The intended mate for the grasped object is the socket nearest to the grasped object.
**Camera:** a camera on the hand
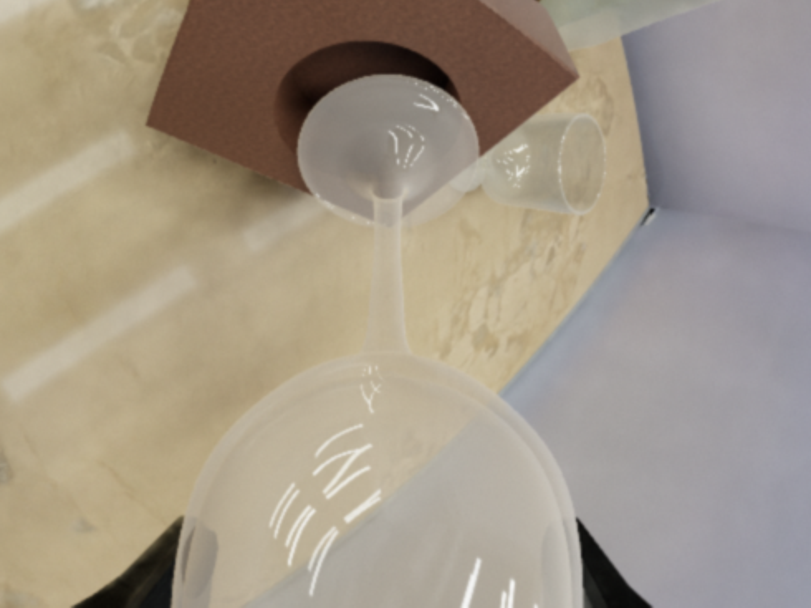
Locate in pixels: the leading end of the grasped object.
(388, 156)
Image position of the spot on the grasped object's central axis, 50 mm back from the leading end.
(387, 243)
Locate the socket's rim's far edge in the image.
(366, 181)
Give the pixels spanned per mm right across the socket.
2.5
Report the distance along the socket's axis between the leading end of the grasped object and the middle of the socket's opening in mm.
9.5 mm
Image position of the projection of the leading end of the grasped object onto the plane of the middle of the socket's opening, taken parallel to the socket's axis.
(388, 139)
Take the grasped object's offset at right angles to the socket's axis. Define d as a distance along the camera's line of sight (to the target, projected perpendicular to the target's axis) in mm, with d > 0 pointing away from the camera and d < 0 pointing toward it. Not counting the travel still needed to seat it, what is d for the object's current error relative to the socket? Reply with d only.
10.1
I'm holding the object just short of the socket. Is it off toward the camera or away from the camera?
It's off away from the camera.
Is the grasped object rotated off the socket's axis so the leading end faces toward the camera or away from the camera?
away
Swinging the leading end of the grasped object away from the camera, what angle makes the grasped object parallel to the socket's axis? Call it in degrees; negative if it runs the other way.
-14
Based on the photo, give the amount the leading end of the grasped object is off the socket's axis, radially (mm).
13.3 mm
